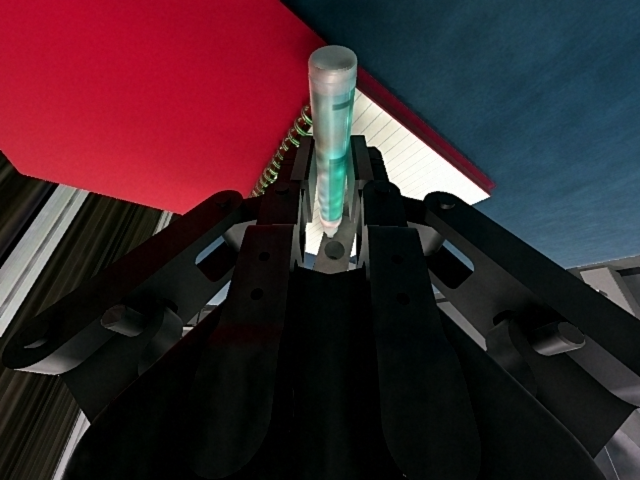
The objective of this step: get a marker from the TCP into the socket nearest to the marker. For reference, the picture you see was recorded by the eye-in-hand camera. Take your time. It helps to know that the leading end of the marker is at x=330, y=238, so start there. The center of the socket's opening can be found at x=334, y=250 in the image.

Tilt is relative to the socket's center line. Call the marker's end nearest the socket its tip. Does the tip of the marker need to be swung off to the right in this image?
No.

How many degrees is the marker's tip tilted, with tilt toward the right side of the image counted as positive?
4°

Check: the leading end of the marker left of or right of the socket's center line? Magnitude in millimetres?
left, 5.9 mm

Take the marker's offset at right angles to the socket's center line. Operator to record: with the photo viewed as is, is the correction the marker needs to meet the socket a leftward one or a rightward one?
Rightward

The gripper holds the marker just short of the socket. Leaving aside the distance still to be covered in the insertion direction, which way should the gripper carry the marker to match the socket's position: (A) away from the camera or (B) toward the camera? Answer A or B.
B

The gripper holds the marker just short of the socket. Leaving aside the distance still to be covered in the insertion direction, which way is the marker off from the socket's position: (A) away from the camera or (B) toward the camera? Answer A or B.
A
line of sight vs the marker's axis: 27°
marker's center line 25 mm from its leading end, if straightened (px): x=332, y=224
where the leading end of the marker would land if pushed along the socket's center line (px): x=329, y=241
